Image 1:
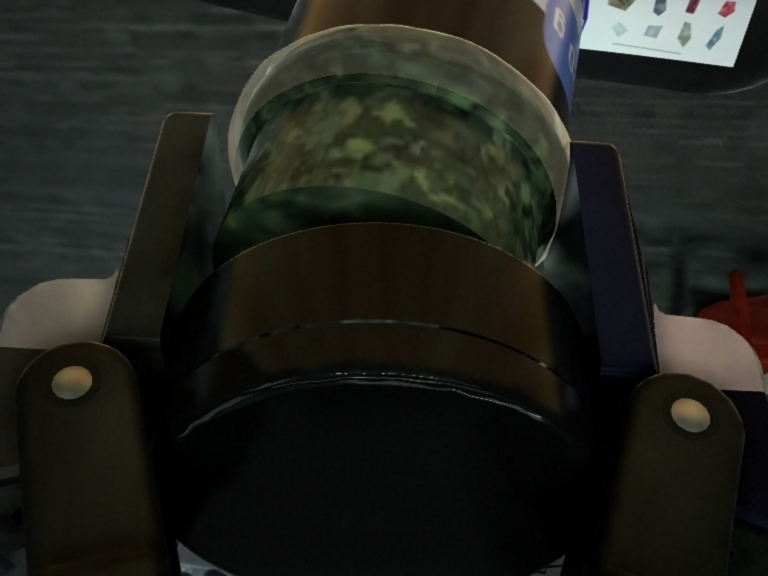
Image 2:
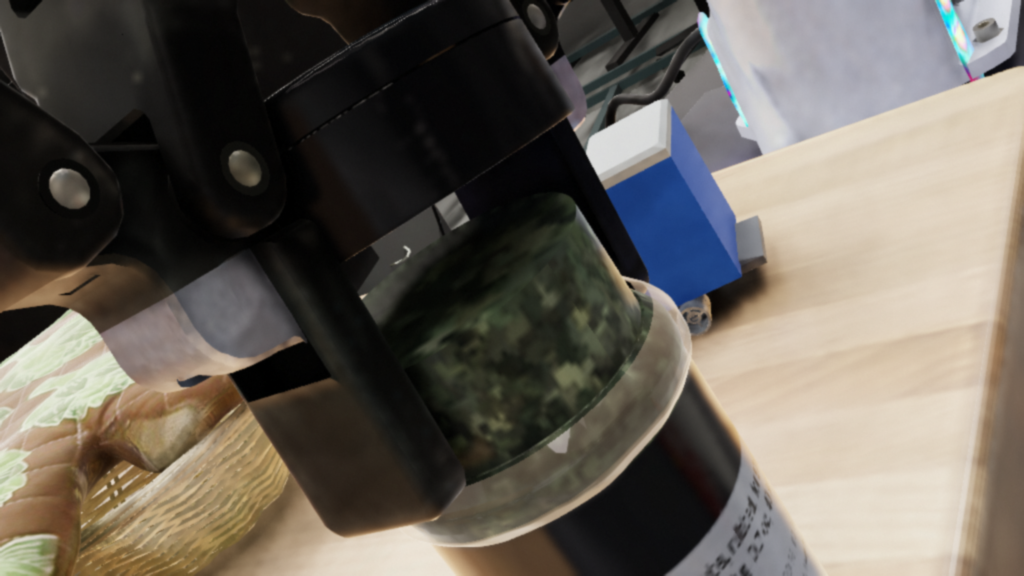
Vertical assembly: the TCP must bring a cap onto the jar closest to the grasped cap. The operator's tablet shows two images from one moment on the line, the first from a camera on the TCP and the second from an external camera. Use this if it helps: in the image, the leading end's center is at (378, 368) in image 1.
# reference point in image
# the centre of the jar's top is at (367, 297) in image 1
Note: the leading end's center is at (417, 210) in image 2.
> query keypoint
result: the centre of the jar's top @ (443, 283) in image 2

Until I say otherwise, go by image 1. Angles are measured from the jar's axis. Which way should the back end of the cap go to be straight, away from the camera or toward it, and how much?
Away from the camera, 8.0 degrees.
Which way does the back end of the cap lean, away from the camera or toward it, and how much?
Toward the camera, 8.0 degrees.
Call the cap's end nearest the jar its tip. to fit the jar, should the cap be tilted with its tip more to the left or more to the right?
right
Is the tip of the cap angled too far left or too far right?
Too far left
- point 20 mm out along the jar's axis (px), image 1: (330, 433)
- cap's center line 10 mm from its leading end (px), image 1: (376, 436)
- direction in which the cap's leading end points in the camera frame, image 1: [0.02, -0.74, 0.68]
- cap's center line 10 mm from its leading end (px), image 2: (376, 146)
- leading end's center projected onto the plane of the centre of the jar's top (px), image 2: (457, 267)
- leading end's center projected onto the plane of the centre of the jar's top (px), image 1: (394, 304)
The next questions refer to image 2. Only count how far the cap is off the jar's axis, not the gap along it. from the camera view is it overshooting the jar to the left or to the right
to the right
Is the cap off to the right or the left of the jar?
It's off to the right.
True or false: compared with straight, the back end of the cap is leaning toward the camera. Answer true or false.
false
